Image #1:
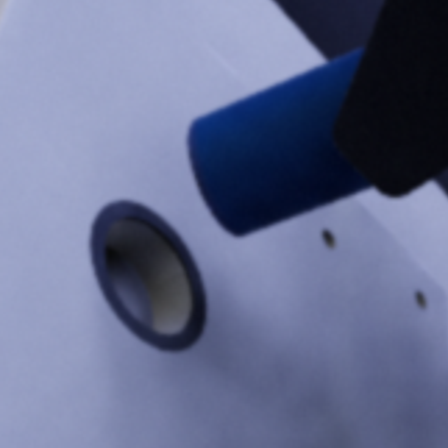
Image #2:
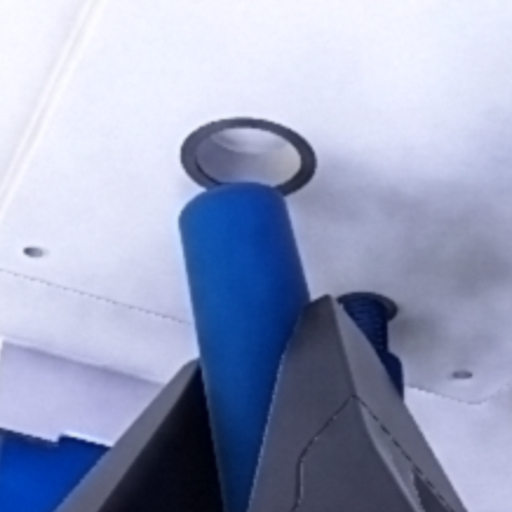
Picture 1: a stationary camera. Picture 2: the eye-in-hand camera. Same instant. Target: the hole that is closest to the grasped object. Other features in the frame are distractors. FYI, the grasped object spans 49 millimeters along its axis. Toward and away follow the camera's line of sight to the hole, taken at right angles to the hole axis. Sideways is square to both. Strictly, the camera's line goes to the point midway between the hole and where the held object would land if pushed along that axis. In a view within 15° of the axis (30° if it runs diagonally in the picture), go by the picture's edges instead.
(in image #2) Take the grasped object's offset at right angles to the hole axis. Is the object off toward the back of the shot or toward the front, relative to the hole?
Toward the front
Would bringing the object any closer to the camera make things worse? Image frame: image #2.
Yes
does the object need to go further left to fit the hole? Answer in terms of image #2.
no
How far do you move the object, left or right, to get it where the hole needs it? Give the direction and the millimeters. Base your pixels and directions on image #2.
1.8 mm right
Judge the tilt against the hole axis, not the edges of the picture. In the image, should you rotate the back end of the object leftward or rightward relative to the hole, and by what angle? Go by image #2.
Leftward, 14°
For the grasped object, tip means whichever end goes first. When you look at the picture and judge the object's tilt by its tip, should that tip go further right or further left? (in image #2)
The tip should go further right.
